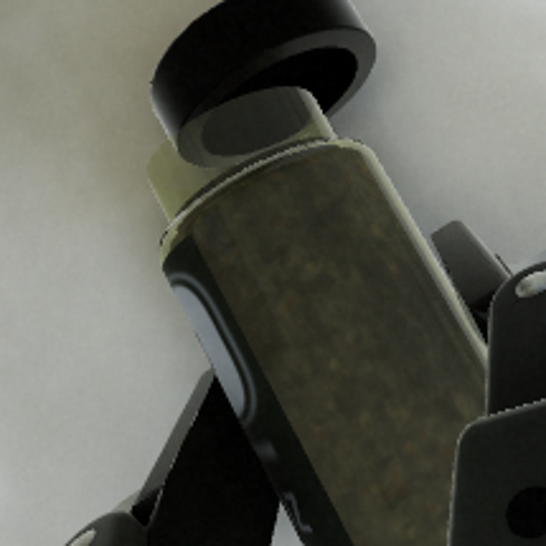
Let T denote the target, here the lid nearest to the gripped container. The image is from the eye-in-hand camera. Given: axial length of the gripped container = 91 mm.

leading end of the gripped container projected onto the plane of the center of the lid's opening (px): [226, 128]
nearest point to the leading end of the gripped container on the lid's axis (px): [290, 120]
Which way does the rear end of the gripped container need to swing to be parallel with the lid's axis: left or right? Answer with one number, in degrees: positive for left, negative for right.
-1.2
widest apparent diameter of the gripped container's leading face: 185 px
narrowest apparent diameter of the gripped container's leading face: 69 px
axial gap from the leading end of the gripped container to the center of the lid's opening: 3.3 mm
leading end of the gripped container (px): [234, 142]
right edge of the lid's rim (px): [358, 63]
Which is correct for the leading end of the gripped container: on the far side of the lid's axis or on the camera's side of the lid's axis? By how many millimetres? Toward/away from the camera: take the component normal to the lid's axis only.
4.1 mm to the camera's side
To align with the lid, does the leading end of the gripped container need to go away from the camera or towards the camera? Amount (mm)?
4.1 mm away
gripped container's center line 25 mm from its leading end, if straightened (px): [299, 255]
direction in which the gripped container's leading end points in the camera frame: [-0.49, -0.86, 0.12]
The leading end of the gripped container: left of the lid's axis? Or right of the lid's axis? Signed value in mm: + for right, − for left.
-11.5
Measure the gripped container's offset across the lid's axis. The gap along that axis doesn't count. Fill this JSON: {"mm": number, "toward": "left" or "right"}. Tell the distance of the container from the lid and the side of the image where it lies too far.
{"mm": 11.5, "toward": "left"}
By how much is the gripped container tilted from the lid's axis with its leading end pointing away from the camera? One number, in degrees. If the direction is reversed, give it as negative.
-0.8
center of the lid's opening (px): [282, 106]
